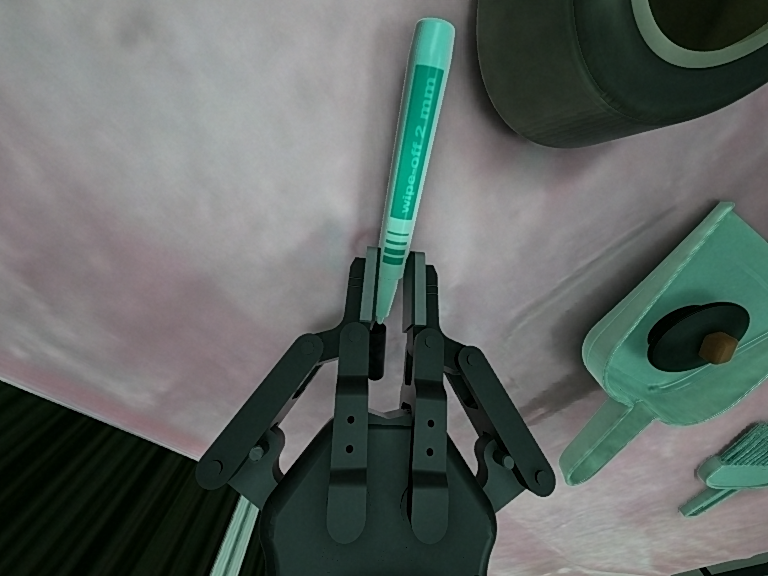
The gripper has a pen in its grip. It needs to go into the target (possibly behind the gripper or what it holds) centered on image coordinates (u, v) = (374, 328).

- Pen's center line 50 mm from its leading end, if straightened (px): (379,248)
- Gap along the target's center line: 6.6 mm
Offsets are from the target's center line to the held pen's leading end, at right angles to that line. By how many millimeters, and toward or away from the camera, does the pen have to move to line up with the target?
3.5 mm away from the camera.
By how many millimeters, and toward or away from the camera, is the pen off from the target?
3.5 mm toward the camera.
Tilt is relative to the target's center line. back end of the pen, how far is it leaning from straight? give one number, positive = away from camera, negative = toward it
-3°
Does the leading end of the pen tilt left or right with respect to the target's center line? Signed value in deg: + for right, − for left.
-9
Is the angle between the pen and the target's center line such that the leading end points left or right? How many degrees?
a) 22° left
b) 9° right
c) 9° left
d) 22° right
c
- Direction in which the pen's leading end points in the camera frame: [-0.16, 0.85, 0.51]
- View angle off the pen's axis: 51°
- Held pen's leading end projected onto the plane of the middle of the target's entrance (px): (379,331)
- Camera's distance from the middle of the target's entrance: 17.2 cm
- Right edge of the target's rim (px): (383,328)
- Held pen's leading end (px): (379,323)
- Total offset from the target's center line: 4.9 mm
